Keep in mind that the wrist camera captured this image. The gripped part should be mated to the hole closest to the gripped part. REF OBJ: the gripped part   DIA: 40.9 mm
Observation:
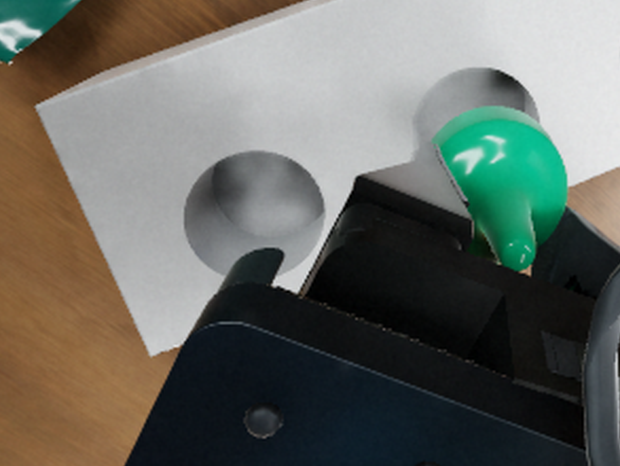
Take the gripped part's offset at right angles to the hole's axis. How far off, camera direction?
6 mm too far from the camera.
